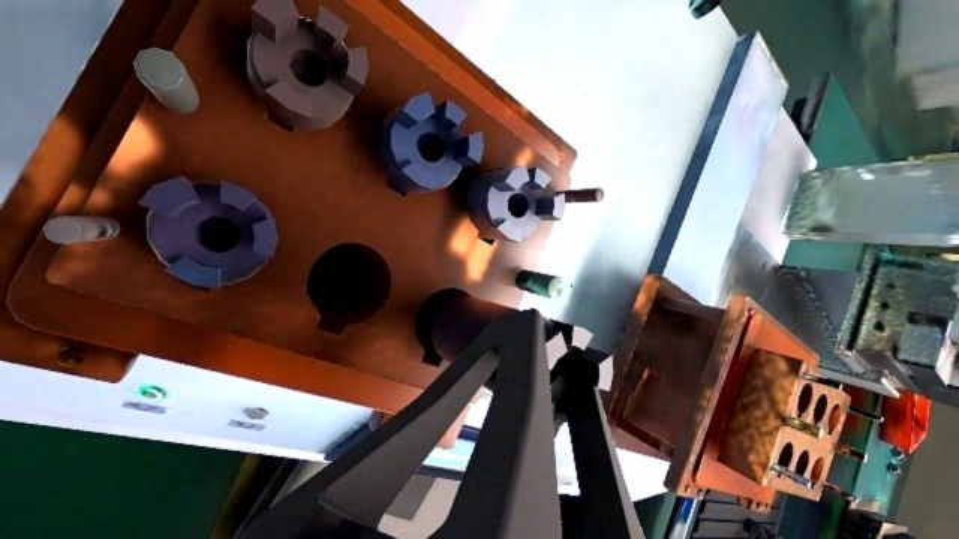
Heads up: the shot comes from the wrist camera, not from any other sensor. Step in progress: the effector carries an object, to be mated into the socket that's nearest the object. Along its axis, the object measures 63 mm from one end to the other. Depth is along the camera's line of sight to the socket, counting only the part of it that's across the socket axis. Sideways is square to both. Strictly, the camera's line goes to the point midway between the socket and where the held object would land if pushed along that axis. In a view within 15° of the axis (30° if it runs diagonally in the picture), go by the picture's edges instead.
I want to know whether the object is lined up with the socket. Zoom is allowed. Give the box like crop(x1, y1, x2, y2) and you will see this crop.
crop(350, 150, 620, 420)
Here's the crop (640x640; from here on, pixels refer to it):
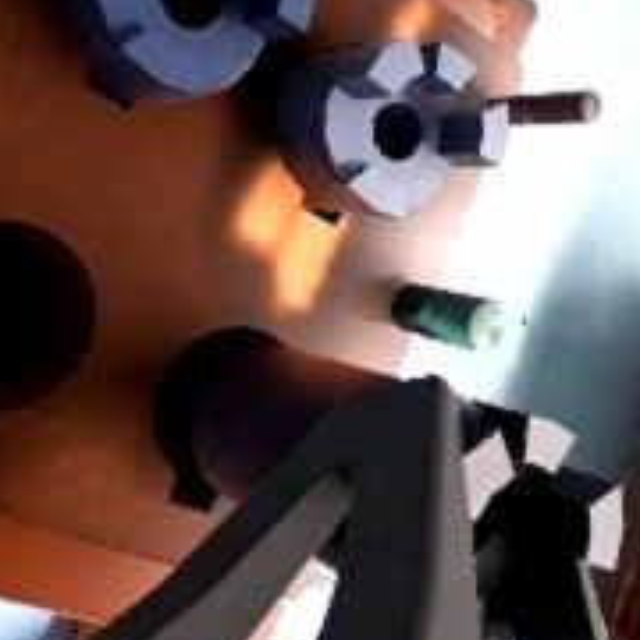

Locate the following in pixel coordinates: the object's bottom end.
[267, 425]

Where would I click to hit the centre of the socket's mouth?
[229, 420]

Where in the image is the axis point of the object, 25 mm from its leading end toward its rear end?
[346, 461]

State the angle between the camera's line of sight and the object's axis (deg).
31

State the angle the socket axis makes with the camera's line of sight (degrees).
29

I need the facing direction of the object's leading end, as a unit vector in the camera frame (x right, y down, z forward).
[-0.50, -0.08, 0.86]

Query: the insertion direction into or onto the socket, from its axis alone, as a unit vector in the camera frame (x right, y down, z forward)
[-0.49, -0.12, 0.86]

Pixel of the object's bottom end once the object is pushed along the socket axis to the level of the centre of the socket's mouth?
[250, 415]

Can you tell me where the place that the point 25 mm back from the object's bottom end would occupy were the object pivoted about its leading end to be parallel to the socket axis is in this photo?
[345, 468]

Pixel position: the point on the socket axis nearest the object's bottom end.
[245, 430]

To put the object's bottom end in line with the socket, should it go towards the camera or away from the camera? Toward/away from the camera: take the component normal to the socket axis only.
towards

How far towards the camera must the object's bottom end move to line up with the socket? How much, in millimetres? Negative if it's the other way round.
3.2

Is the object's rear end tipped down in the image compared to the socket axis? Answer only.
no

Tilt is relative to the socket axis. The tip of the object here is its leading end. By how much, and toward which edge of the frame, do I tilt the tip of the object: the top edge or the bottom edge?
2° toward the top edge
